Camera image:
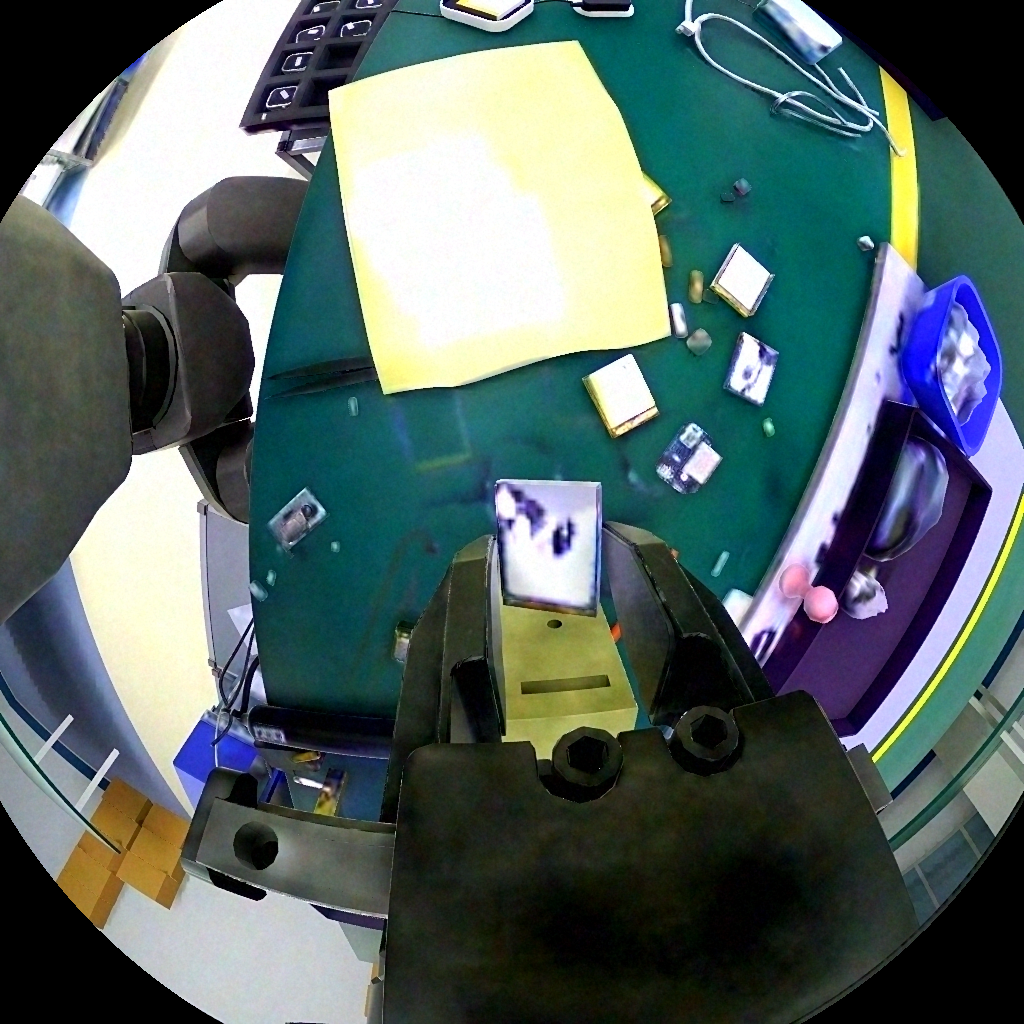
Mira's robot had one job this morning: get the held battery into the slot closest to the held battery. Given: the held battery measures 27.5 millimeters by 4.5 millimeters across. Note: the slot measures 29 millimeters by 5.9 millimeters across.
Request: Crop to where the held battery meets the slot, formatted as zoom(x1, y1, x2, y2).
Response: zoom(380, 430, 700, 750)
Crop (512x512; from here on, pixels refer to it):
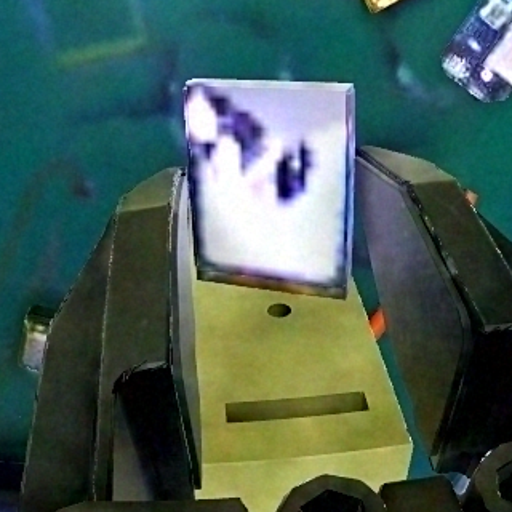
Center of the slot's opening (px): (296, 407)
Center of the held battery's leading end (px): (271, 285)
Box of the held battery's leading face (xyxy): [195, 270, 350, 301]
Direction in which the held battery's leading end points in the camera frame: [0.05, 0.97, 0.25]
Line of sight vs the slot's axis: 45°
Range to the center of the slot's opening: 13.6 cm
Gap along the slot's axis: 31.2 mm
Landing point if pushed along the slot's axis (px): (272, 409)
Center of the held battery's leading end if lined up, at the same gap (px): (299, 283)
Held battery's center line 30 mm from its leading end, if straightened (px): (268, 126)

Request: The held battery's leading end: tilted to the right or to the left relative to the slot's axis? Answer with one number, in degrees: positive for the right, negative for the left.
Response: 0

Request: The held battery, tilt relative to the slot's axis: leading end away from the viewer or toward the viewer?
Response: Toward

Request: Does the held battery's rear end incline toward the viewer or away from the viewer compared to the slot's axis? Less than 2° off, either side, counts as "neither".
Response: Away

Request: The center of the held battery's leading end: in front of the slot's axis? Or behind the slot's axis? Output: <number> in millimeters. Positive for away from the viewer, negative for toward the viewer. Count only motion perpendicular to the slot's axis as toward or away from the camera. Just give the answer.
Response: -0.6

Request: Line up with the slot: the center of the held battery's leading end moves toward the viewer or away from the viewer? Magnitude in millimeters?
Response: Away, 0.6 mm

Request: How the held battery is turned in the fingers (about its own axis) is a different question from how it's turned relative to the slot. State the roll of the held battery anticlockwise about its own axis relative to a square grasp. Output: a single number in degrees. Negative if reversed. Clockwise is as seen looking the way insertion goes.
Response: -24

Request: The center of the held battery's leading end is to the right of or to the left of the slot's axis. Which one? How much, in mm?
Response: Left, 4.9 mm

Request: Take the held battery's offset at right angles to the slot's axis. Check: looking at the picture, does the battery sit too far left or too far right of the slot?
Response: Too far left

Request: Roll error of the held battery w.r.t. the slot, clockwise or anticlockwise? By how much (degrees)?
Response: Clockwise, 23°
